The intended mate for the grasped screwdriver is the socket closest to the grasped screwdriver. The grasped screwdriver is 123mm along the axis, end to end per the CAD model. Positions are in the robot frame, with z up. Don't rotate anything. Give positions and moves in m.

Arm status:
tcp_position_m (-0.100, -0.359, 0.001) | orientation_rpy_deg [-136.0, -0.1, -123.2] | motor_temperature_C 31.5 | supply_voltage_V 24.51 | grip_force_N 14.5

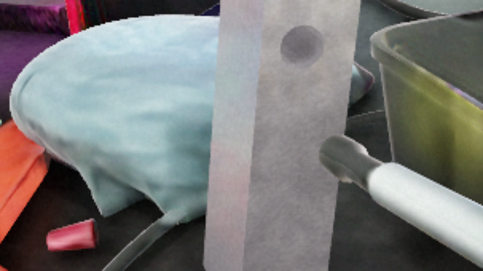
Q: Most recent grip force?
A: 14.5 N

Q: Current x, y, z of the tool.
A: (-0.100, -0.359, 0.001)

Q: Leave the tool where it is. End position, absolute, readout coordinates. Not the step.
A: (-0.100, -0.359, 0.001)
